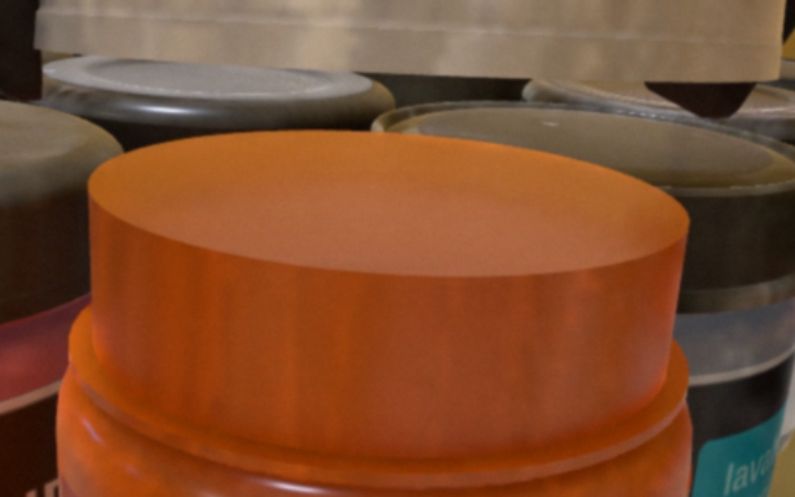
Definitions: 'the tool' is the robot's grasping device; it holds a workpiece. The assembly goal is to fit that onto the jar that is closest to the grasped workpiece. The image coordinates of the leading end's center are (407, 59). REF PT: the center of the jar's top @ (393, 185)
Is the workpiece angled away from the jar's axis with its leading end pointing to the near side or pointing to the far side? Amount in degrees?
5° to the near side
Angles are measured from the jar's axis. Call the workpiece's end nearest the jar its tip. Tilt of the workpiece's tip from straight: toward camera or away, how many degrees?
Toward, 5°
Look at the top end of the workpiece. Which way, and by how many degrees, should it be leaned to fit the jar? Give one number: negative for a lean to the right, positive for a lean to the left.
-2°
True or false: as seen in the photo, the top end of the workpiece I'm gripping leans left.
True
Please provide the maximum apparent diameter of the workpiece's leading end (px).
749
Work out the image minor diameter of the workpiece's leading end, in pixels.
24
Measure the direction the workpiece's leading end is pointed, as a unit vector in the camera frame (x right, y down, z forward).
[-0.04, 0.97, 0.24]
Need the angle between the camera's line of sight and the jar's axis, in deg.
77
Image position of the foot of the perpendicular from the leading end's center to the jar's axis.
(400, 58)
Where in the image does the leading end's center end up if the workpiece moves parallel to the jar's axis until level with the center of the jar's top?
(399, 185)
